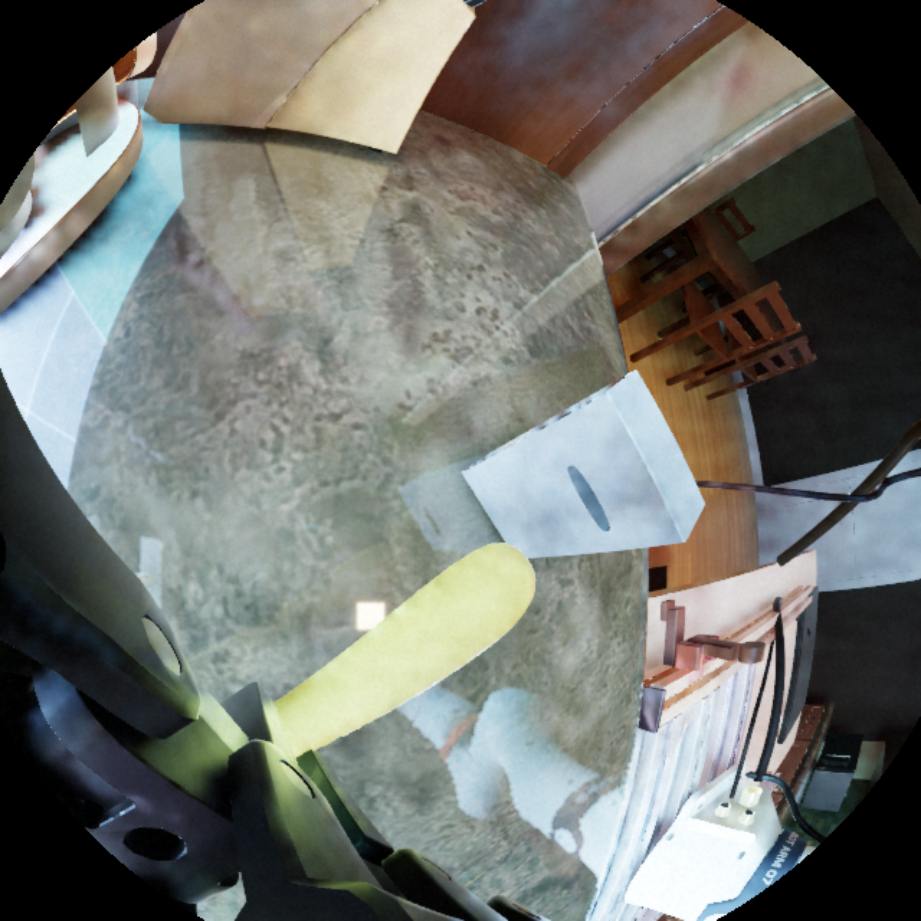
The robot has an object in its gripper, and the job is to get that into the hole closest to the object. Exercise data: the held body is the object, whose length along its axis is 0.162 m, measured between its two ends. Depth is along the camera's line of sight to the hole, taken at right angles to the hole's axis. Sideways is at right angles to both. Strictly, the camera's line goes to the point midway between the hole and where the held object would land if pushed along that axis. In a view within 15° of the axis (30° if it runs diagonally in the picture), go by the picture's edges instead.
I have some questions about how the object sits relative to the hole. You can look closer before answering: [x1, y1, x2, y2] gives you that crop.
[220, 420, 710, 910]
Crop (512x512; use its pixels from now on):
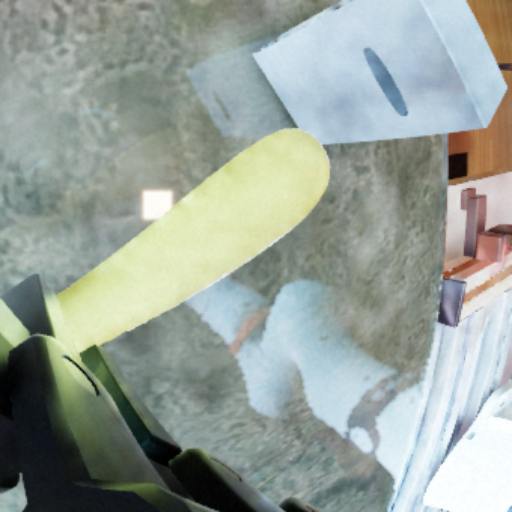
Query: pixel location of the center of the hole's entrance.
(386, 82)
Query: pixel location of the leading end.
(321, 146)
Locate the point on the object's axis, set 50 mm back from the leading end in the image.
(158, 278)
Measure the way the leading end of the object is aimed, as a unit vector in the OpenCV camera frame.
[0.73, -0.44, 0.53]
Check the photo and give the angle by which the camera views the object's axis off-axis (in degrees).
59.0°
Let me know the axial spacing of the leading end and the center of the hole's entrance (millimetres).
26.0 mm
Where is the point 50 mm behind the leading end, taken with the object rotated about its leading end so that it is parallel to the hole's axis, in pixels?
(159, 279)
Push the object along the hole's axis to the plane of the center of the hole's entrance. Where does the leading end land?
(378, 90)
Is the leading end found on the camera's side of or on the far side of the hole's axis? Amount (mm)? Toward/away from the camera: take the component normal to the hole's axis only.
Far side, 4.6 mm
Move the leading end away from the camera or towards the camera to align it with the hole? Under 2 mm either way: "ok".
Towards
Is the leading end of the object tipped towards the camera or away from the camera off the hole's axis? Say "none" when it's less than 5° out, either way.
none
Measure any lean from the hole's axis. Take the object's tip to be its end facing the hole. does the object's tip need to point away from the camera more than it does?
no
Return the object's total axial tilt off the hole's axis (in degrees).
2.8°
